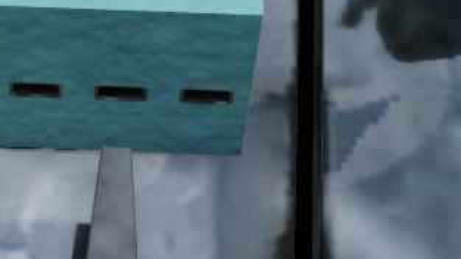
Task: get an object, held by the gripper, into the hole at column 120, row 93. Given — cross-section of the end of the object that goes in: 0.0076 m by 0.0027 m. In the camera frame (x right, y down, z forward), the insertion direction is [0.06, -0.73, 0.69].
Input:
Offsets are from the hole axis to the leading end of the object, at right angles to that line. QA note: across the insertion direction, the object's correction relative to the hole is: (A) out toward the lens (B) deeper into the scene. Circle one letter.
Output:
B
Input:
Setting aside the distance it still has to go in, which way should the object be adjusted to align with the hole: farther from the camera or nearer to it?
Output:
Farther
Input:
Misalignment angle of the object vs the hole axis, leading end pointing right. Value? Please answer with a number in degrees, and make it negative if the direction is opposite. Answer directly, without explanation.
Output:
0.6
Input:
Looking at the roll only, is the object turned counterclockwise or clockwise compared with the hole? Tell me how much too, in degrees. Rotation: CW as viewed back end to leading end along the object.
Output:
0.2 degrees clockwise
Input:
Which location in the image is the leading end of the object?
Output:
[116, 147]
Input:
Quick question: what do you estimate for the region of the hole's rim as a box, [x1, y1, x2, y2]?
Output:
[97, 86, 144, 100]
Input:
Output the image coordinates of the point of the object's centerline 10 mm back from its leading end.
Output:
[114, 197]
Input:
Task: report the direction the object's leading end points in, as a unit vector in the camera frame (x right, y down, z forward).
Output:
[0.07, -0.74, 0.67]
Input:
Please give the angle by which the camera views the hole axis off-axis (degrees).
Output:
49.2
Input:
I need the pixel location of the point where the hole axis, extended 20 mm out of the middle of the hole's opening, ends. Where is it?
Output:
[118, 183]
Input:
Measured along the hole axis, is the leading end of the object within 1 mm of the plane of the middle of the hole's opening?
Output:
No
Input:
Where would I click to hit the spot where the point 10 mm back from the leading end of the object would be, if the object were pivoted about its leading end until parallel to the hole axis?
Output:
[115, 196]
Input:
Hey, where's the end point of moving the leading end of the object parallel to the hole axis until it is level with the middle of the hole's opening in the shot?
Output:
[118, 61]
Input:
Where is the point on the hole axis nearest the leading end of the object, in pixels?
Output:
[118, 179]
